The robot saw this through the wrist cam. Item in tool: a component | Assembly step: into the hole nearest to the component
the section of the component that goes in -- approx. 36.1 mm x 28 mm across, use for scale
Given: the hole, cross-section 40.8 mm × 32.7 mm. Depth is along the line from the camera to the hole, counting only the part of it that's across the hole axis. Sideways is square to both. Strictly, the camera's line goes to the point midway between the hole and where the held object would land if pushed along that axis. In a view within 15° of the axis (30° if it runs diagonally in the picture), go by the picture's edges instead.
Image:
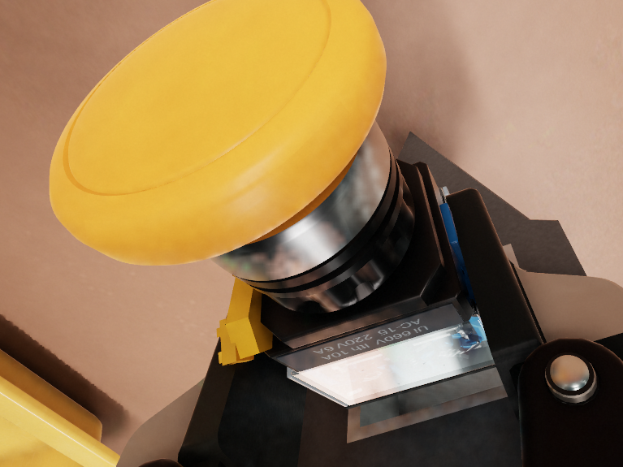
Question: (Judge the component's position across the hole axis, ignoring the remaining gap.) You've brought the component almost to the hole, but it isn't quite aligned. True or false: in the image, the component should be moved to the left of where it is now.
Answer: False
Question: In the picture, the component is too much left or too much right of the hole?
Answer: Too much left
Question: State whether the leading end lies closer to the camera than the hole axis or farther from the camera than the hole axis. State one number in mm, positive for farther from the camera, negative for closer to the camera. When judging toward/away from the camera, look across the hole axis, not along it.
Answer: 0.0
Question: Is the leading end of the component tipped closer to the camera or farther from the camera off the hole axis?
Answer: farther
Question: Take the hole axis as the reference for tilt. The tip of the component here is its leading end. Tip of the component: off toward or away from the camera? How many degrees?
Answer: Away, 15.4°
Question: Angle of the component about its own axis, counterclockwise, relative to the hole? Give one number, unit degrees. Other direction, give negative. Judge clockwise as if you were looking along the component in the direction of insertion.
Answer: 0.9
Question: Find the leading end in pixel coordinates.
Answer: (415, 322)
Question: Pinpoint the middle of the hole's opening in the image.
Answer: (437, 333)
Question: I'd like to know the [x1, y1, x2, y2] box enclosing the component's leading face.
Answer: [339, 246, 511, 409]
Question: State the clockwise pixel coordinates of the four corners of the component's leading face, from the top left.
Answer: (339, 289), (473, 246), (511, 363), (348, 409)
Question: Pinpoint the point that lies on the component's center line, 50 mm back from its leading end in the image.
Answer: (314, 206)
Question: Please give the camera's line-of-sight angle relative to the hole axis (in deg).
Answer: 38.9 degrees
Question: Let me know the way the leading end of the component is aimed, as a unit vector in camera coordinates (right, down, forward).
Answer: [0.33, 0.61, 0.72]
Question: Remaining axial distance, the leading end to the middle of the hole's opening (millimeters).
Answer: 7.6 mm
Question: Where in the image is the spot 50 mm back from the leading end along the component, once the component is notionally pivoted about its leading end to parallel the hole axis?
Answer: (296, 160)
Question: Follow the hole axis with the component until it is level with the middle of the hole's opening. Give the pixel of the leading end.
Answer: (428, 340)
